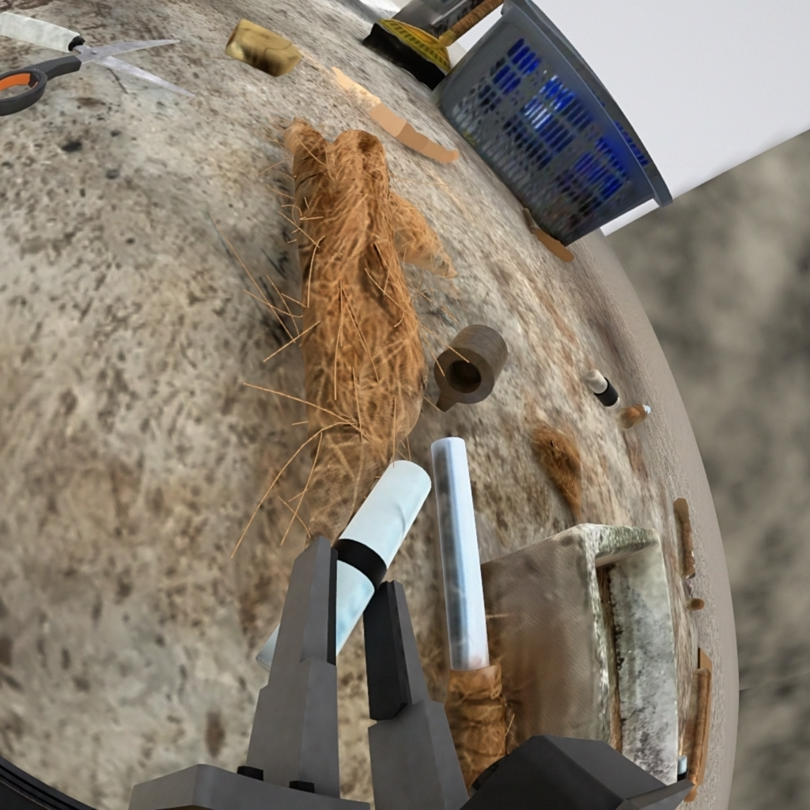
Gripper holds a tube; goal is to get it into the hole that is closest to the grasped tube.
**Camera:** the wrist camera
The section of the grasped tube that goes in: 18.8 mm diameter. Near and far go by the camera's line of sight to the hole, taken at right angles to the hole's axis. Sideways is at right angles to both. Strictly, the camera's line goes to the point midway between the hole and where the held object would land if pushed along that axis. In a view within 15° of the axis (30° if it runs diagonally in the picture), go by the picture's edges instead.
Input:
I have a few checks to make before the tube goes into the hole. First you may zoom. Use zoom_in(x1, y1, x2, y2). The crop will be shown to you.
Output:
zoom_in(250, 280, 630, 660)
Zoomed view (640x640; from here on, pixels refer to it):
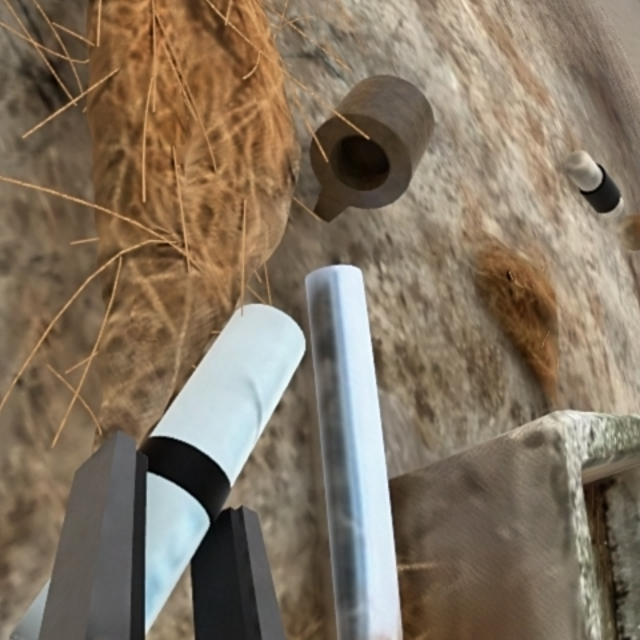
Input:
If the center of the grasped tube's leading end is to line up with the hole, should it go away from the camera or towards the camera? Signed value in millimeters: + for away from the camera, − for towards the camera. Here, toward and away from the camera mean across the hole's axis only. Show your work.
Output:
Leading end at (268,334), hole at (359,163)
Gap along the axis ≈ 86.5 mm
Pushed straight in, it lands at (374,165)
Its miss has a component of 5.9 px towards the camera
Scale that way ≈ 2.52 px/mm
Offset = 5.9 / 2.52 = 2.3 mm
Answer: 2.3
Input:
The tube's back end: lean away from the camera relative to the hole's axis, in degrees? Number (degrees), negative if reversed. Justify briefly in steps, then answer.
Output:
If it were straight, the tube would be seen about 49° from end-on
It's seen about 48° from end-on
Its back end leans 49 - 48 = 1° towards the camera, so its leading end points away from the camera
Answer: -1
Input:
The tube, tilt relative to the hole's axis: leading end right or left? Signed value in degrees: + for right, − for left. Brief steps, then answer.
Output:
Leading end at (268,334)
50 mm back along its center line: (166,499)
If it were straight, that would be at (161,498)
The difference has a component of 5.1 px right
At about 5.27 px/mm, that's 5.1 / 5.27 = 1.0 mm
Its back end leans asin(1.0 / 50) = 1° that way, so its leading end points left
Answer: -1
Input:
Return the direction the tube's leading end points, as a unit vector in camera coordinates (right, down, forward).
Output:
[0.39, -0.51, 0.77]
